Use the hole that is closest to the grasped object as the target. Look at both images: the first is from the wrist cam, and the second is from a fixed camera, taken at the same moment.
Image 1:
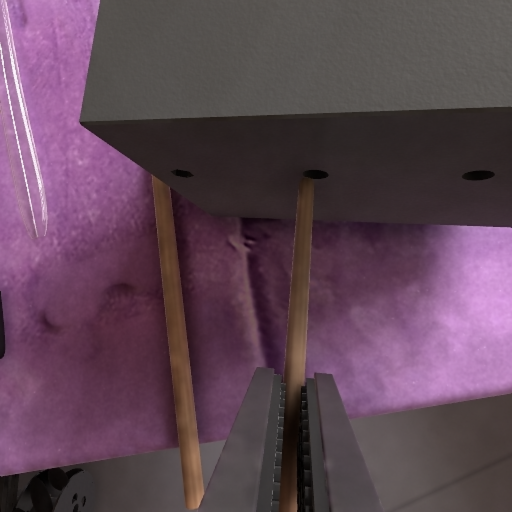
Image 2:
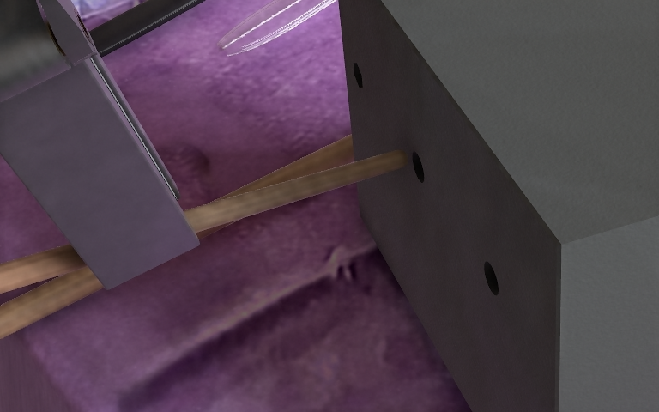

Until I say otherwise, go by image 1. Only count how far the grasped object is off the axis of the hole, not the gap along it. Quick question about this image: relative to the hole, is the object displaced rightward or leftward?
It's displaced leftward.

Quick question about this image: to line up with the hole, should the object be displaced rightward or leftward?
It should be displaced rightward.

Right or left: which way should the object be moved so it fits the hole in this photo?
right

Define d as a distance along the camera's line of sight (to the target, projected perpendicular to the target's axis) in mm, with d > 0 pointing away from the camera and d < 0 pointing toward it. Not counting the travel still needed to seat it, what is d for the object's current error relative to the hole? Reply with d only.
-1.9

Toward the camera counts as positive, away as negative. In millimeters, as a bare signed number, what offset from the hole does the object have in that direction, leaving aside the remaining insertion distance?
1.9

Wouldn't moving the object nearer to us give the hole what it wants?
No
